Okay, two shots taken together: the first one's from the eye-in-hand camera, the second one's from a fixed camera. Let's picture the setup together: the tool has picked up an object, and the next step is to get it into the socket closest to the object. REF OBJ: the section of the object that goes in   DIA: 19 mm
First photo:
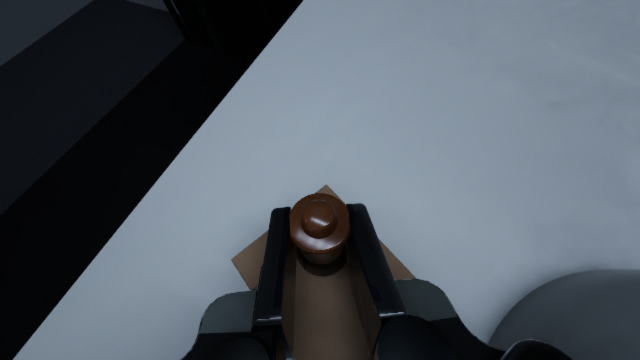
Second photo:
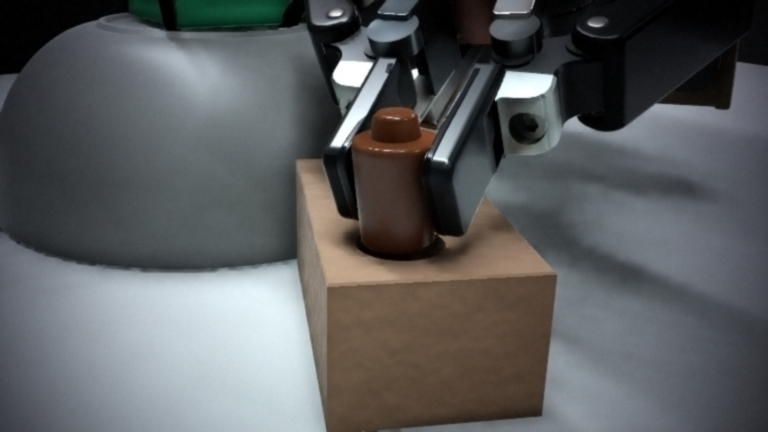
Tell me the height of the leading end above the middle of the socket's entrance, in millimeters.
1.7 mm
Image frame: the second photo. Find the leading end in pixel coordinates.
[397, 238]
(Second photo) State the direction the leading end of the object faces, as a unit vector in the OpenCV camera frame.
[0.03, 0.93, 0.37]
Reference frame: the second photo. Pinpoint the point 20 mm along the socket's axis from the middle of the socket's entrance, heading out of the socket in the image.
[403, 160]
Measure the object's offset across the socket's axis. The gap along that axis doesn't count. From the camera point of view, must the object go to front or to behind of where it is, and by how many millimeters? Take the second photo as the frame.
To behind, 1.9 mm
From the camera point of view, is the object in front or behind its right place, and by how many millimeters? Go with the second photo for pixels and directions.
In front, 1.9 mm
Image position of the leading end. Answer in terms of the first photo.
[321, 242]
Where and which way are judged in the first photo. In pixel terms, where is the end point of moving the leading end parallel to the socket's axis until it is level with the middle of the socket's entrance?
[321, 242]
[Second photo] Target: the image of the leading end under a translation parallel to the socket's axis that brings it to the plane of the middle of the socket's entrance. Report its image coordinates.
[397, 246]
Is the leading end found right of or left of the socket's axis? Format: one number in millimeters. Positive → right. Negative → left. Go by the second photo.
-0.6
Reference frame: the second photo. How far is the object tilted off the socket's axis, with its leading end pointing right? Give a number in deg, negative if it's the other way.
2.8
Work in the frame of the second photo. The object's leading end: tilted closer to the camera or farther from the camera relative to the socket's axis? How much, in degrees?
Farther, 1.9°
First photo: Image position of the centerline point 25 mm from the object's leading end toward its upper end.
[319, 219]
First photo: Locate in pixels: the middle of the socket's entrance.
[322, 247]
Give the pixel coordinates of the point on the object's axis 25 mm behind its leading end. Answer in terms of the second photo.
[395, 133]
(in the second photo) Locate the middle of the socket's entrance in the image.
[400, 243]
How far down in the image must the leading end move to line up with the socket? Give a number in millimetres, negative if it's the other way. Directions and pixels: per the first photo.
1.9
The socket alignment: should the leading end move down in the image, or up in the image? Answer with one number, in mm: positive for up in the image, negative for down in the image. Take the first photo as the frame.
-1.9
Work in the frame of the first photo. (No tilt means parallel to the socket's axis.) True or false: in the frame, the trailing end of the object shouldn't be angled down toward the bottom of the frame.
False
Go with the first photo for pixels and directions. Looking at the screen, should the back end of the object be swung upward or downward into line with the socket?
downward
